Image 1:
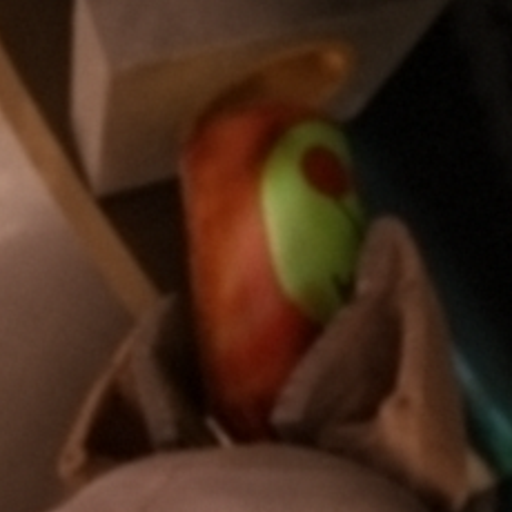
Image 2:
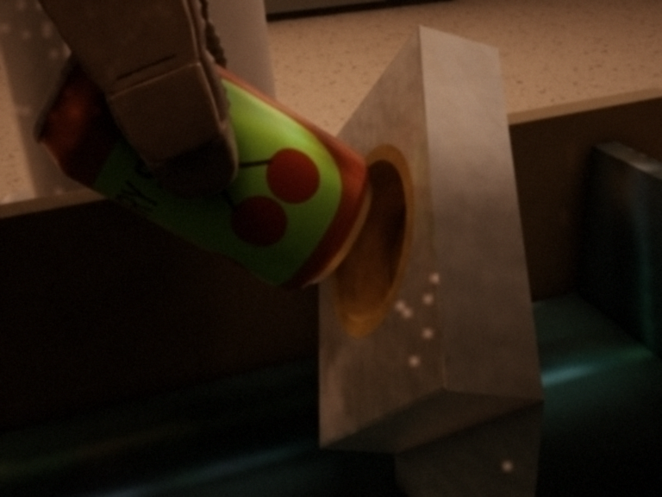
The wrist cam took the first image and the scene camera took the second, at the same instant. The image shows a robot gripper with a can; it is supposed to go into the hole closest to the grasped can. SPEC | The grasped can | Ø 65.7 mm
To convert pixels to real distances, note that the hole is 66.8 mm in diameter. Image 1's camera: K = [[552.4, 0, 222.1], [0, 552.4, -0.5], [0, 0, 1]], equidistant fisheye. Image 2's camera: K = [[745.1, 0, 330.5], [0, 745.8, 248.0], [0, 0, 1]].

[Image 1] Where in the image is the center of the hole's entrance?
(270, 101)
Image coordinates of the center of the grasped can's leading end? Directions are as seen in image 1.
(259, 134)
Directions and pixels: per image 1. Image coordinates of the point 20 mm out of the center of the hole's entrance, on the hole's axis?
(292, 143)
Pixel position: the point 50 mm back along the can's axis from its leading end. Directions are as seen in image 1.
(280, 248)
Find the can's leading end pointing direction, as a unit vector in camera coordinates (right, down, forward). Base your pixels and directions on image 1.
[-0.12, -0.69, 0.71]
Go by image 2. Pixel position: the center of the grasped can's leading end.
(339, 232)
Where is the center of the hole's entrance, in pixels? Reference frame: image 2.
(367, 240)
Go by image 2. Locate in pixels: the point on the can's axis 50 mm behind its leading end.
(236, 173)
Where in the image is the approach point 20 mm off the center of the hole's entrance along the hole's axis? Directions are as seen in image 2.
(322, 232)
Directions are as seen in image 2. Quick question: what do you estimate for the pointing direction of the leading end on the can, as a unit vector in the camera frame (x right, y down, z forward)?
[0.83, 0.47, 0.29]
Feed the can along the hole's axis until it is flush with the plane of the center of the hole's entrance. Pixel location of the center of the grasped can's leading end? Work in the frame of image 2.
(358, 235)
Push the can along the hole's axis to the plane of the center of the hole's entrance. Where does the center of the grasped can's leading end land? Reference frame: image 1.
(250, 116)
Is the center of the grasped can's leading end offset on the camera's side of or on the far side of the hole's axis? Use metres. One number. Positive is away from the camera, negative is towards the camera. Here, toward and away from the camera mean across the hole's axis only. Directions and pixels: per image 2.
0.0112
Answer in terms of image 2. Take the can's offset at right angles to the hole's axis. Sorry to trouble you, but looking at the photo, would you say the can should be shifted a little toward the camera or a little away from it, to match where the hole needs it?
toward
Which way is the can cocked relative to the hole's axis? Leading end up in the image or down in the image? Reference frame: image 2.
Down
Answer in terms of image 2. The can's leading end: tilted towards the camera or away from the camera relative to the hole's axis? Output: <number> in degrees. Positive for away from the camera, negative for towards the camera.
-3
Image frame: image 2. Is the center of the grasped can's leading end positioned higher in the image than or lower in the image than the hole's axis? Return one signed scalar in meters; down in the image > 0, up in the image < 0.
-0.0012
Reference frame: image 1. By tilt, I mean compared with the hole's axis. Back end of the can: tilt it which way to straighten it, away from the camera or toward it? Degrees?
Away from the camera, 14°
